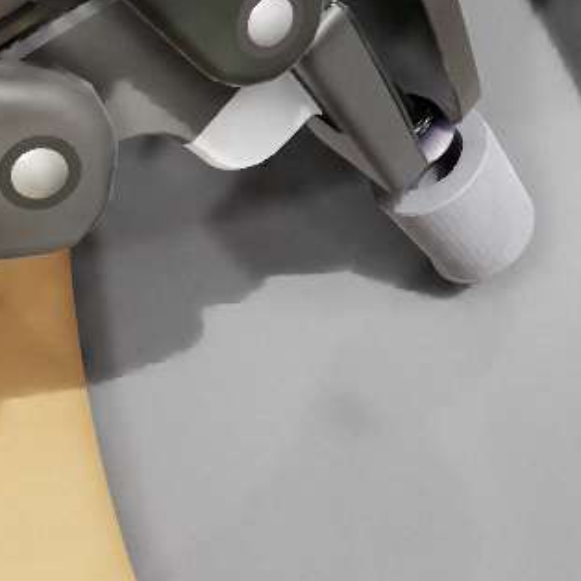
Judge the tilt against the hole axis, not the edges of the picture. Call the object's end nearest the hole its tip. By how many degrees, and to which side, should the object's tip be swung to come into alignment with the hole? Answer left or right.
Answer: 4 degrees, left
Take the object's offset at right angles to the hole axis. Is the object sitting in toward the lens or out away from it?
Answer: in
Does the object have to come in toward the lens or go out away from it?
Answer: out
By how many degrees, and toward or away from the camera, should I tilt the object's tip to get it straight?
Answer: 4 degrees, away from the camera.
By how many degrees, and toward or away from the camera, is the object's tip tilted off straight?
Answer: 4 degrees, toward the camera.
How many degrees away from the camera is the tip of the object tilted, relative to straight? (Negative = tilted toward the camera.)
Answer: -4°
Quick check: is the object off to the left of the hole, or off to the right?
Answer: It's off to the right.
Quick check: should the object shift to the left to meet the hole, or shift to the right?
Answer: It should shift to the left.
